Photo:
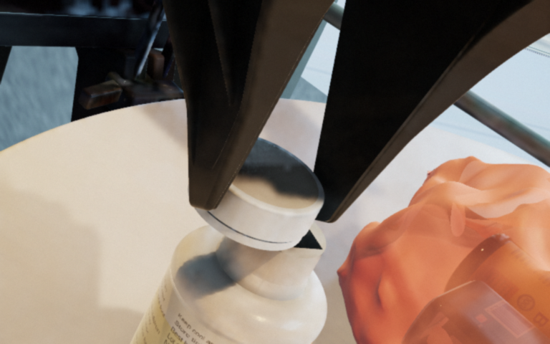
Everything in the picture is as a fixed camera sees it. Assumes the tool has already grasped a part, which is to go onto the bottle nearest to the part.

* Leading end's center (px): [246, 207]
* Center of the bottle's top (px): [283, 226]
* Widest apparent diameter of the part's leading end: 126 px
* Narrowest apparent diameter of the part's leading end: 65 px
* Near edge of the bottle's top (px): [272, 248]
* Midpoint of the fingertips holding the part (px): [268, 214]
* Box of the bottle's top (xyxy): [239, 196, 326, 258]
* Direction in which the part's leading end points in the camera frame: [-0.41, 0.78, 0.47]
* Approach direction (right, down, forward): [-0.42, 0.79, 0.45]
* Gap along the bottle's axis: 9 mm
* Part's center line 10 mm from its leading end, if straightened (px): [260, 182]
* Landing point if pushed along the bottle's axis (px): [235, 229]
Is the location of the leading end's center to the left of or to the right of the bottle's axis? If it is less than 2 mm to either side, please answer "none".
Left
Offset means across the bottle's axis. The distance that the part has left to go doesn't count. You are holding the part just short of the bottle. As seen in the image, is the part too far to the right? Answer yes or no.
No
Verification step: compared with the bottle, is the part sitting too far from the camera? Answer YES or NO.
NO
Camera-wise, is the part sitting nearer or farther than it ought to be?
nearer
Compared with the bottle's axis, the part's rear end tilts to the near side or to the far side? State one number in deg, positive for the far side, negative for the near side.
-1
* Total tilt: 1 deg
